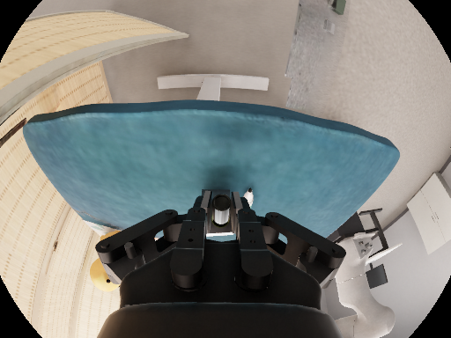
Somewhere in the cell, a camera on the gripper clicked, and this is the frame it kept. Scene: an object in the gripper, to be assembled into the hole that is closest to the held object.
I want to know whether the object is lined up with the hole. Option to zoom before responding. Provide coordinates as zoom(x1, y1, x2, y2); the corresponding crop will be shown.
zoom(170, 160, 270, 260)
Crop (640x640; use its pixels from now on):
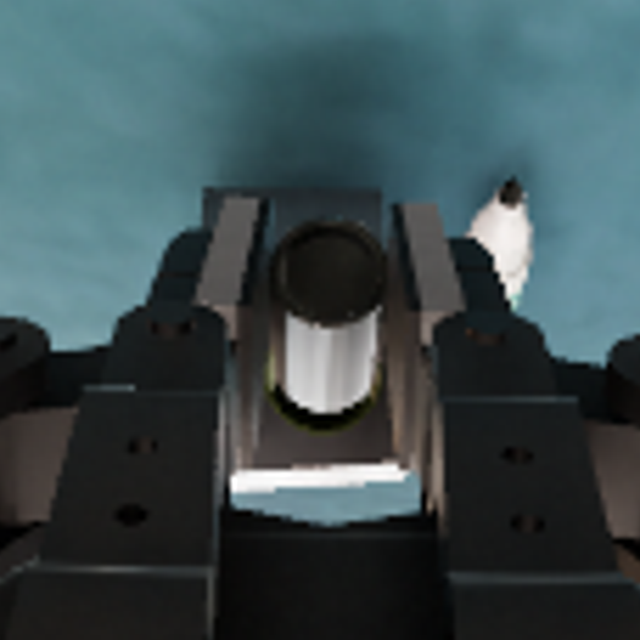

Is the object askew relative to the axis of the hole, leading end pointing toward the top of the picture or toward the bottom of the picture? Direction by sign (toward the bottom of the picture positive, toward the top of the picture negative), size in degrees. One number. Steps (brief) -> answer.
Leading end at (325, 361)
30 mm back along its center line: (328, 295)
If it were straight, that would be at (329, 321)
The difference has a component of 26.1 px toward the top of the picture
At about 6.98 px/mm, that's 26.1 / 6.98 = 3.7 mm
Its tail end leans asin(3.7 / 30) = 7° that way, so its leading end points toward the bottom of the picture
Final answer: 7

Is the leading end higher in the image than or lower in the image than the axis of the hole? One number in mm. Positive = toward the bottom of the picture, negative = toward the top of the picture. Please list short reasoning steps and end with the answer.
Leading end at (325, 361), hole at (323, 375)
Gap along the axis ≈ 7.8 mm
Pushed straight in, it lands at (324, 370)
Its miss has a component of 5.0 px toward the top of the picture
Scale that way ≈ 5.71 px/mm
Offset = 5.0 / 5.71 = 0.9 mm
Final answer: -0.9

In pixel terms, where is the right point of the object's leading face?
(377, 361)

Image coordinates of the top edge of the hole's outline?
(323, 320)

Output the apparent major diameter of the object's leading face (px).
105

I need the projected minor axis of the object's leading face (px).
99

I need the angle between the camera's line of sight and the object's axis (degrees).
18

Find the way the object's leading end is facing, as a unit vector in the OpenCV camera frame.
[-0.04, 0.55, 0.83]

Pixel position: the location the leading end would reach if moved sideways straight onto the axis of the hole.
(324, 366)
